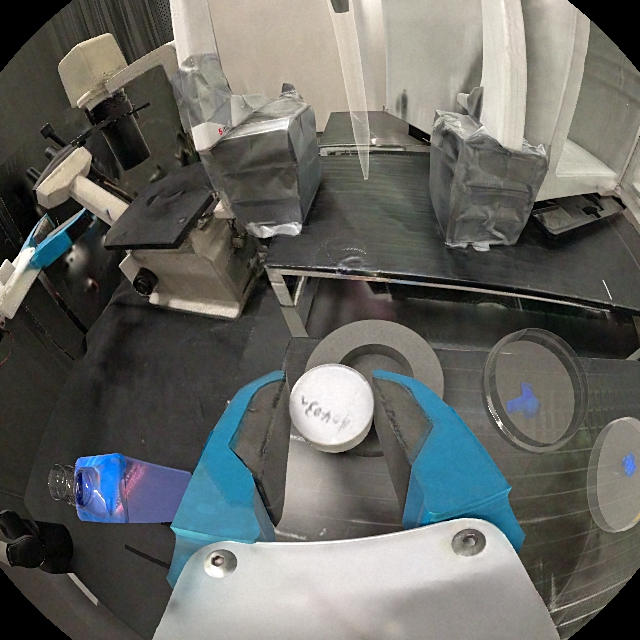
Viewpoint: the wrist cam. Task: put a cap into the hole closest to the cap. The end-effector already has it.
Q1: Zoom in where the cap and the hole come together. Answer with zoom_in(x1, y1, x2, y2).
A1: zoom_in(200, 280, 440, 520)
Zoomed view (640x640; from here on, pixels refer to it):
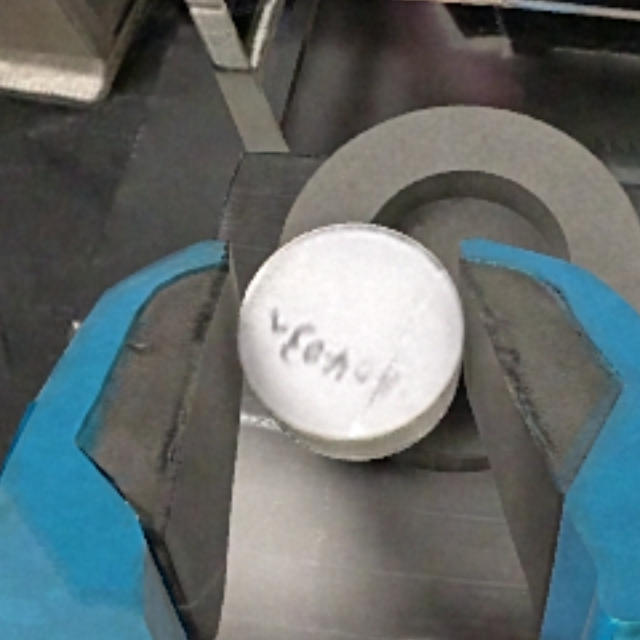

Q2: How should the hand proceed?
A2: Move the cap 22.7 mm to the right and 20.3 mm away from the viewer. Then guide it straight in.

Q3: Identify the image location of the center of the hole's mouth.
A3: (464, 265)

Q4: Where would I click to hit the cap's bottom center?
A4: (357, 358)

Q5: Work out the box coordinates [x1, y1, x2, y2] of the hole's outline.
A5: [357, 170, 570, 369]

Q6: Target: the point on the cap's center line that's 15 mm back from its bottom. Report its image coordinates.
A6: (352, 339)

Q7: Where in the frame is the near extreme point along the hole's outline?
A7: (473, 370)

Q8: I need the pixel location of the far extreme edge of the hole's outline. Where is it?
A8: (456, 170)

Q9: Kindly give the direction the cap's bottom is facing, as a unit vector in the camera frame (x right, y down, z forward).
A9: [0.11, 0.53, 0.84]

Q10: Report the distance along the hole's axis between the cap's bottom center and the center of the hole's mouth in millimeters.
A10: 4.7 mm

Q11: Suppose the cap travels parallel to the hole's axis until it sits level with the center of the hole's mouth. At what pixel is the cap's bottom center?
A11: (359, 363)
